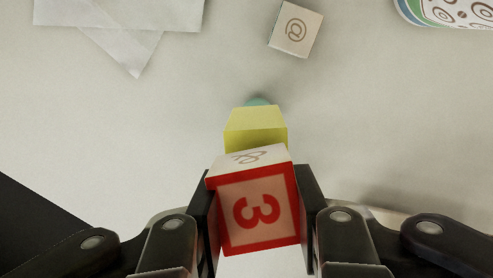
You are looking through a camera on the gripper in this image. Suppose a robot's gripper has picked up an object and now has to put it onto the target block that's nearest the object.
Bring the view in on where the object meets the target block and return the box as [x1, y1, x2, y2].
[170, 80, 360, 270]
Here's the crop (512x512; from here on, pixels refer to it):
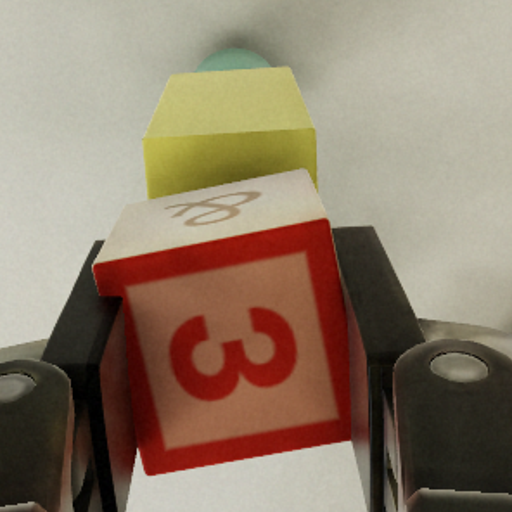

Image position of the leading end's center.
[233, 273]

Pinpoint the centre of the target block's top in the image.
[233, 215]

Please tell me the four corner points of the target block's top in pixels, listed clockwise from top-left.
[140, 137], [317, 126], [322, 289], [155, 298]

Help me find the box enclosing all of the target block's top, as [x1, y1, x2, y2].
[140, 126, 322, 298]

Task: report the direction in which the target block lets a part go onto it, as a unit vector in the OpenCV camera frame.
[0.03, -0.28, 0.96]

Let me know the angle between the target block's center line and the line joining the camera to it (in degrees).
20°

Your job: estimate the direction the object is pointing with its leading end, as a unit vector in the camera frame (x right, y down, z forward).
[0.03, -0.19, 0.98]

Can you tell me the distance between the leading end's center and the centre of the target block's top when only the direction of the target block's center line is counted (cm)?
0.6 cm

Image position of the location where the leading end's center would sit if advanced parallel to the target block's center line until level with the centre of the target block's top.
[233, 258]

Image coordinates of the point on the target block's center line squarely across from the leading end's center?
[233, 228]

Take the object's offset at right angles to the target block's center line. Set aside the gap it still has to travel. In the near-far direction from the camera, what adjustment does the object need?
Move it nearer the camera.

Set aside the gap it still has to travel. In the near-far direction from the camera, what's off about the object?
It's too far from the camera.

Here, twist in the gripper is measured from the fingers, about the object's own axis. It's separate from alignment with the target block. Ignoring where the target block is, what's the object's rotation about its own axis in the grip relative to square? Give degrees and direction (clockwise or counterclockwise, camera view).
8° counterclockwise

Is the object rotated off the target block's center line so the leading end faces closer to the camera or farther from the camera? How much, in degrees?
Farther, 5°

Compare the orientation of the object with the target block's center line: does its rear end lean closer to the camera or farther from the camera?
Closer

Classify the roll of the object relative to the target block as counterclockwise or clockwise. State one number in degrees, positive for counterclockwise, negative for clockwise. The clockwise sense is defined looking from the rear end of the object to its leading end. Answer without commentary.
8

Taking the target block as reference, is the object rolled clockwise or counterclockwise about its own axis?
Counterclockwise

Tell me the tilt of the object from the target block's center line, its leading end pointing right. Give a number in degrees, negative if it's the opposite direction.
0
